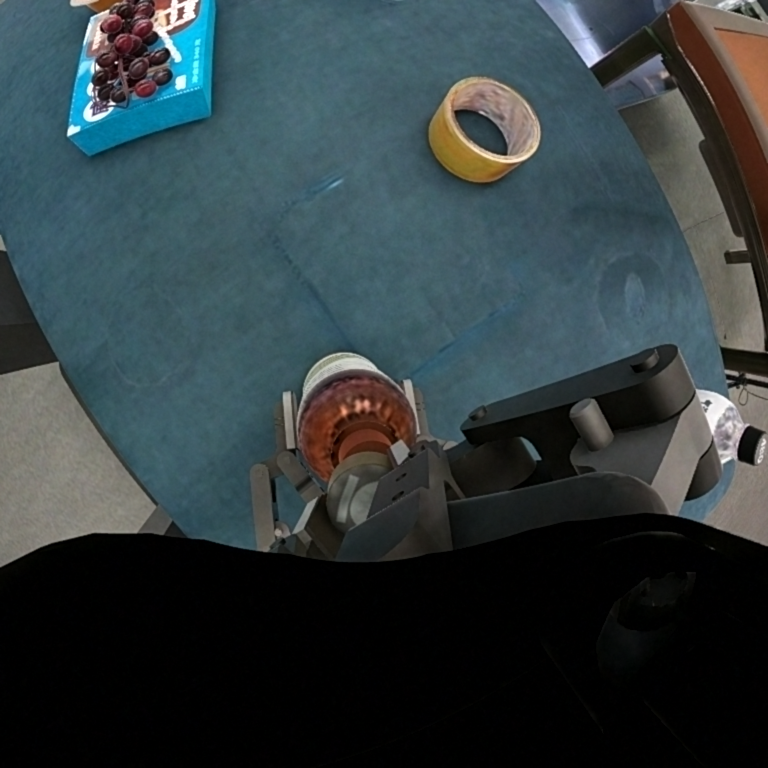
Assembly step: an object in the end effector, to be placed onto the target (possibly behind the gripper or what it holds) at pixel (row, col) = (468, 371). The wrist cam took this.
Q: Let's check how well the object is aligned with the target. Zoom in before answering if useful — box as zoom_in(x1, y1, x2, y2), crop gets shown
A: zoom_in(290, 420, 440, 570)
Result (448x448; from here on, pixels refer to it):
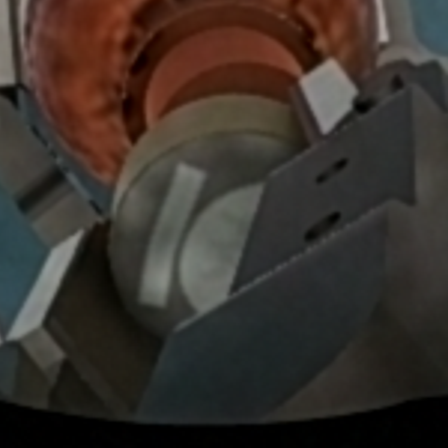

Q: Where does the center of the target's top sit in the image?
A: (242, 146)

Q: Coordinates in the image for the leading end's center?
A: (236, 211)

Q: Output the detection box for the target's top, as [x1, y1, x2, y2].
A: [152, 62, 329, 226]

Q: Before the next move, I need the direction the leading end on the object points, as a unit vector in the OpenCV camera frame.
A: [-0.05, -0.02, 1.00]

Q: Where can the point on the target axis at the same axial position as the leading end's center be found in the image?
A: (258, 191)

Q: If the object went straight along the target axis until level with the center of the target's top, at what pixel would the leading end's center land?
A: (221, 164)

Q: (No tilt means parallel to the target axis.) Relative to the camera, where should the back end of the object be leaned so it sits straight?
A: Away from the camera

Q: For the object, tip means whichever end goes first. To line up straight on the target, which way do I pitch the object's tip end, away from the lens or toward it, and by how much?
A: Toward the lens, 11°

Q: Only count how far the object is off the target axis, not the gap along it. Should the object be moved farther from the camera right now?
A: No

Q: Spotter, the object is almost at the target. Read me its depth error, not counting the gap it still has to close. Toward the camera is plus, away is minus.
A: -1.7 mm

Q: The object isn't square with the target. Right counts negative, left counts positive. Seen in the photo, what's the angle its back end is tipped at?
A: 4°

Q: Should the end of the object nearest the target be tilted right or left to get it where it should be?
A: left

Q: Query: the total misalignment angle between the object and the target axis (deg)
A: 11 degrees
